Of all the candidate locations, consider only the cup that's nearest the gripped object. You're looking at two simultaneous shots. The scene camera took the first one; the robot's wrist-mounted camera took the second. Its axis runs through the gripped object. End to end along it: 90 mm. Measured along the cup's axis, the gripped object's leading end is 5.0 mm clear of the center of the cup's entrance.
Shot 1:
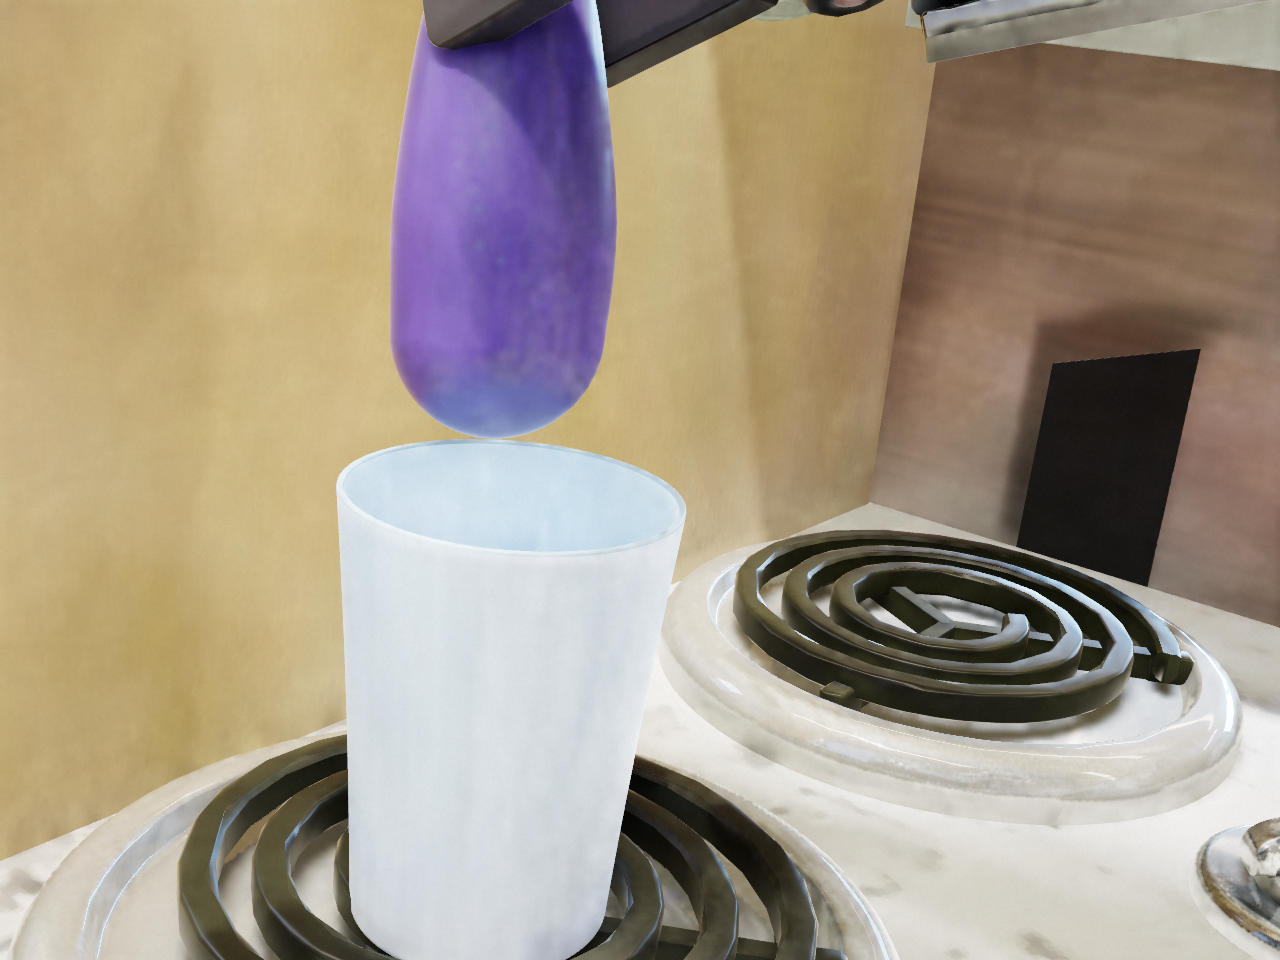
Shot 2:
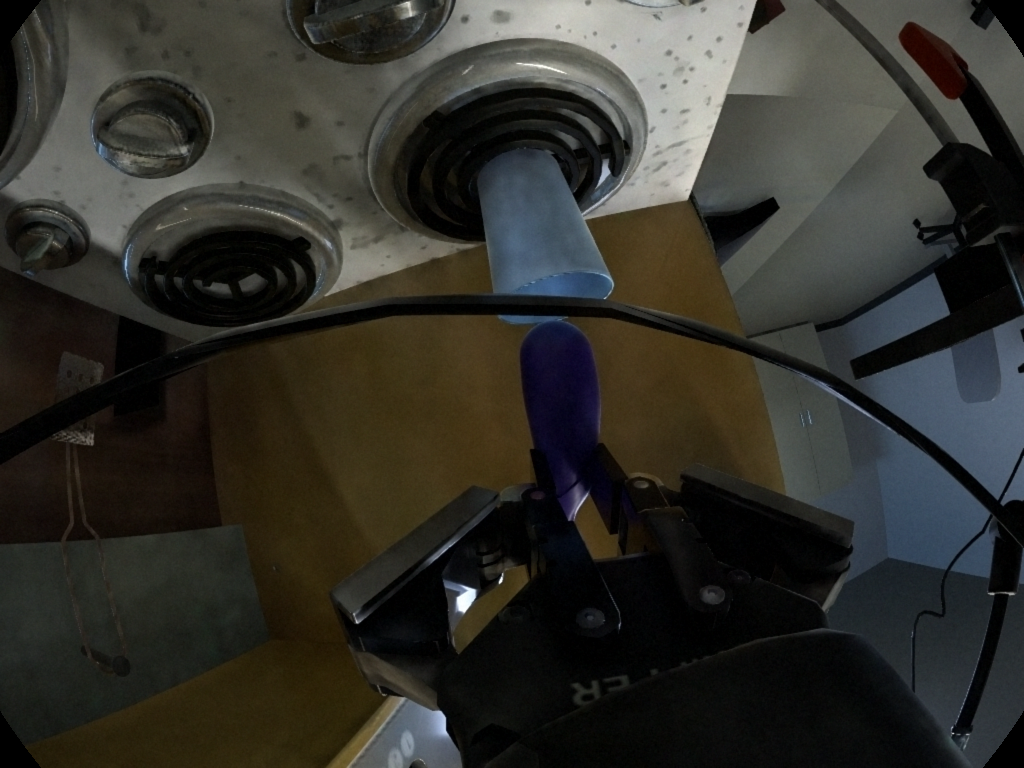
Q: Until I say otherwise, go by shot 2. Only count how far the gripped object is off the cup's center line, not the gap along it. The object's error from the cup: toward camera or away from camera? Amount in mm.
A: Away from camera, 7.6 mm.
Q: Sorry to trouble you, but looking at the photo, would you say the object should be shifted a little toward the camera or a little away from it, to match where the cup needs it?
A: toward
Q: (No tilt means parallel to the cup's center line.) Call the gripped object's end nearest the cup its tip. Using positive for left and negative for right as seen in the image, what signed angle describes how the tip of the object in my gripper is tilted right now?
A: -7°
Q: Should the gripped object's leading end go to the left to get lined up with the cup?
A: no
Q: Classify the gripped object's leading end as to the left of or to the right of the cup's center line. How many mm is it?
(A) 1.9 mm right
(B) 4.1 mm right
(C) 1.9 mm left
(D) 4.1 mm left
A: D
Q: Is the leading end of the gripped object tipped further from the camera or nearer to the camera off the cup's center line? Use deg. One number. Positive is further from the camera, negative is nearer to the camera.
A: -9
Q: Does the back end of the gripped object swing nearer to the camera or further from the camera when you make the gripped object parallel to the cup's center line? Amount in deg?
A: 9° nearer
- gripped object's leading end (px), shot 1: (492, 438)
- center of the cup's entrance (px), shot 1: (514, 491)
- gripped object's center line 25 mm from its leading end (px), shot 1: (498, 261)
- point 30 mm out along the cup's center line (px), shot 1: (532, 278)
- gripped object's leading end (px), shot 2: (550, 320)
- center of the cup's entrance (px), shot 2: (555, 300)
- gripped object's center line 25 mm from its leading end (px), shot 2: (558, 380)
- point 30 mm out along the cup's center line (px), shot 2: (575, 372)
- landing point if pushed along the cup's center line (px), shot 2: (547, 309)
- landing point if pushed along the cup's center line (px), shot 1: (489, 471)
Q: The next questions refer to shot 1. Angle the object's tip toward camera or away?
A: away
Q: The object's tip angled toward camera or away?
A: toward
